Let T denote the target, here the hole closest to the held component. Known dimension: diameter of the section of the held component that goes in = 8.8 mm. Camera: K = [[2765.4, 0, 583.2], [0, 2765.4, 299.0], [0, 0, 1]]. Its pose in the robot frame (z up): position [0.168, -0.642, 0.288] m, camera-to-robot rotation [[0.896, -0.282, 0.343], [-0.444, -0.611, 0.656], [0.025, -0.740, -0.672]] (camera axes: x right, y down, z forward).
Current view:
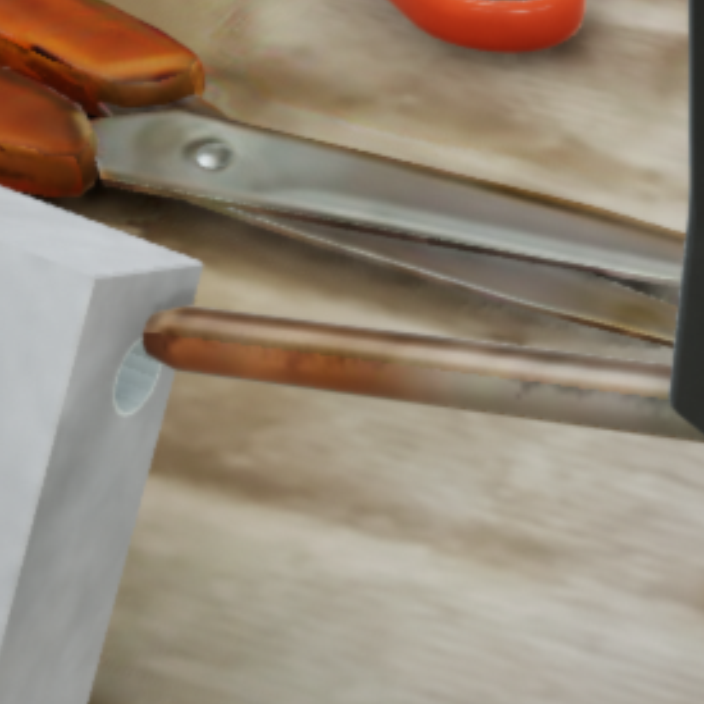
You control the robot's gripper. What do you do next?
Swing the held component's back end 11.3° toward the bottom of the picture and 9.8° to the far side, pivoting on its leading end. Move the held component 6 mm toward the bottom of the picture and 5 mm to the far side. Then push it straight in.
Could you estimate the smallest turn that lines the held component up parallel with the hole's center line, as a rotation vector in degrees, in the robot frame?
[12, 9, -2]
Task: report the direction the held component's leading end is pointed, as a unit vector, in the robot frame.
[-0.61, 0.75, -0.25]
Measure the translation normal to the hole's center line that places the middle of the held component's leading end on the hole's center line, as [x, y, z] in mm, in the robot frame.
[-0.8, -0.6, -7.7]
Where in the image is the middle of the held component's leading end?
[156, 335]
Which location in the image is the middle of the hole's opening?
[138, 374]
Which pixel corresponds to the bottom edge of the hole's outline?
[122, 412]
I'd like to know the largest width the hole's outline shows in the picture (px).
80 px
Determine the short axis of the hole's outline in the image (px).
36 px
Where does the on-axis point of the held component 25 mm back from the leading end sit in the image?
[315, 356]
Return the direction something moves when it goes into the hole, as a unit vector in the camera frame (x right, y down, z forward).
[-0.89, -0.32, 0.32]
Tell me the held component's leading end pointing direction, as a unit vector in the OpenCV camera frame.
[-0.89, -0.10, 0.45]
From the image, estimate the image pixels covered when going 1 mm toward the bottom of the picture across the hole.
7.5
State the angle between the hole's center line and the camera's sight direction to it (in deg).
63.2°
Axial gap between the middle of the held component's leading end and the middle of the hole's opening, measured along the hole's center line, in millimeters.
3 mm
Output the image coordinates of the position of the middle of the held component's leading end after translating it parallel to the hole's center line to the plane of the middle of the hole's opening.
[137, 327]
